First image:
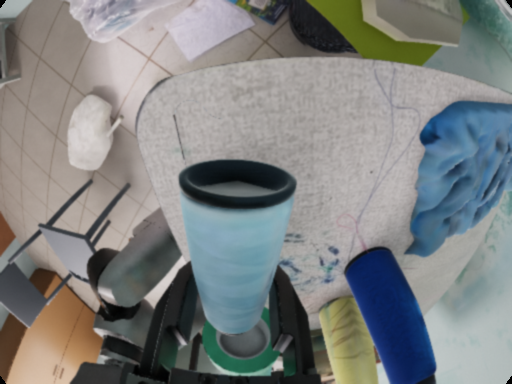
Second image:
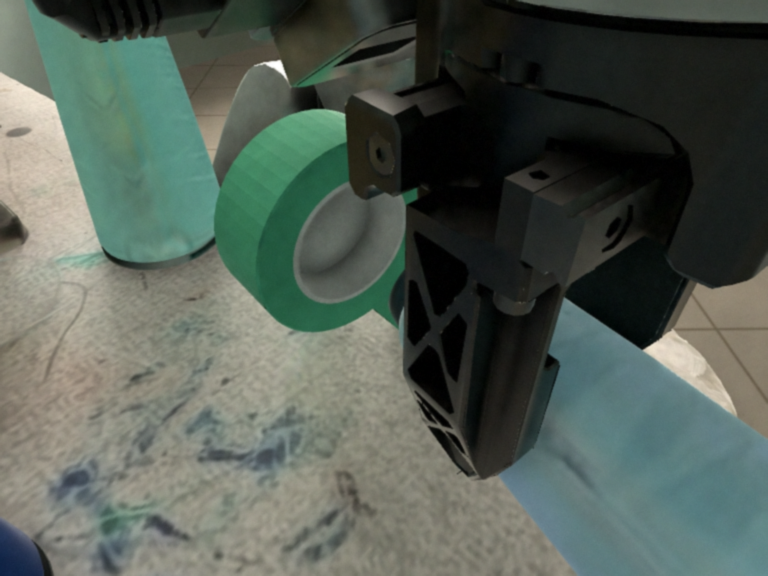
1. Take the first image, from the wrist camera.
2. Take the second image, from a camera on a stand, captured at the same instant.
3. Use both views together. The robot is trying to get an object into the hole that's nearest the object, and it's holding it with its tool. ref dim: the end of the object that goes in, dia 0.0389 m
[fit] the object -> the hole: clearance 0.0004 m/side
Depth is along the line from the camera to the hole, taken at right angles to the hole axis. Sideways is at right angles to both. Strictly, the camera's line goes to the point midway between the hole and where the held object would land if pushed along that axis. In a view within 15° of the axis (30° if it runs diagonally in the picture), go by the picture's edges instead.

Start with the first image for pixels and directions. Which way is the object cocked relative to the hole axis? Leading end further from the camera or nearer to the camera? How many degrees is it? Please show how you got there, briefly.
If it were straight, the object would be seen about 24° from end-on
It's seen about 33° from end-on
Its back end leans 33 - 24 = 9° further from the camera, so its leading end points nearer to the camera
So: Nearer, 9°
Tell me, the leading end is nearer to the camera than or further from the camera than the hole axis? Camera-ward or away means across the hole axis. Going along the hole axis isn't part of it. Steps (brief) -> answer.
The first image: leading end at (232, 319), hole at (243, 334)
The second image: leading end at (424, 278), hole at (353, 243)
Let g be the gap along the axis, d the offset away from the first image's camera, and s the offset to the right in the first image
s ≈ -7.5 mm
In the first image it looks 11.0 mm out along the axis: 0.34 g + 0.94 d + 0.06 s = 11.0
In the second image it looks 22.6 mm out along the axis: 0.75 g + 0.54 d - 0.38 s = 22.6
Solving: g = 23.7 mm, d = 3.6 mm
So: Further
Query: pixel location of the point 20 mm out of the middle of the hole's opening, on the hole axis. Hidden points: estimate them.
(243, 325)
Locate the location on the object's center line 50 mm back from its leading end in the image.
(233, 272)
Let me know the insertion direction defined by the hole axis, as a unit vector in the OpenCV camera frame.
[-0.05, 0.85, 0.53]
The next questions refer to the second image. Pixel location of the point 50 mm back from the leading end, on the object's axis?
(558, 405)
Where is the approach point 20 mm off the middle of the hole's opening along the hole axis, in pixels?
(396, 275)
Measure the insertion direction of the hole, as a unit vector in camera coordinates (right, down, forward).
[-0.64, -0.50, 0.58]
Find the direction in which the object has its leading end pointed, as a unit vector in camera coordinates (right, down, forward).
[-0.61, -0.62, 0.49]
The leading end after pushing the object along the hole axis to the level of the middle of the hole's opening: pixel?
(373, 241)
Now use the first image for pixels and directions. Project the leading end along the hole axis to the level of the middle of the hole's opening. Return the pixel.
(233, 331)
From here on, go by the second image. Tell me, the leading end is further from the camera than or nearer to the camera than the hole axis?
Further
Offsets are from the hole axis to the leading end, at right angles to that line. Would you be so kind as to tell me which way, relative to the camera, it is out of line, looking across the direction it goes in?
Away from the camera
